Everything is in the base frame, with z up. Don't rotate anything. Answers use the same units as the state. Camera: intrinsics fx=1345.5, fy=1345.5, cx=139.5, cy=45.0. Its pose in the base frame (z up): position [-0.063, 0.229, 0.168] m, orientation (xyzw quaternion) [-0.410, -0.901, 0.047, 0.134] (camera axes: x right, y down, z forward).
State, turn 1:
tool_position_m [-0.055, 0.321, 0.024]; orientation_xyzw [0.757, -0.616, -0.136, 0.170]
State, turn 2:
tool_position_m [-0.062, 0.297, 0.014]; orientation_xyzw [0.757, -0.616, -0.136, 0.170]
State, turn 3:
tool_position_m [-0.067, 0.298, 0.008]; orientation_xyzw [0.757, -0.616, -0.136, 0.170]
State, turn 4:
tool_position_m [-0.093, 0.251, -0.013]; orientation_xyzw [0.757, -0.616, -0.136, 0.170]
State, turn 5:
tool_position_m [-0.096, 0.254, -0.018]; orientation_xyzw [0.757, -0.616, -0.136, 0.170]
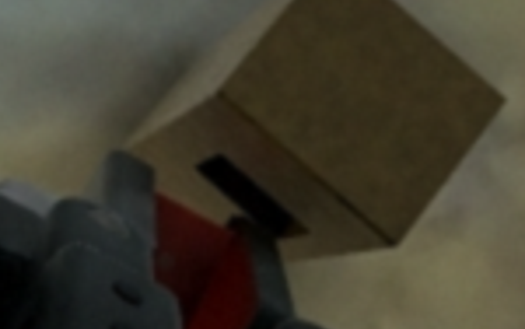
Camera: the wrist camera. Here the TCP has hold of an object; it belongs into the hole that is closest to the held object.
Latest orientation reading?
[0.757, -0.616, -0.136, 0.170]
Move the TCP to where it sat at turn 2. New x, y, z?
[-0.062, 0.297, 0.014]
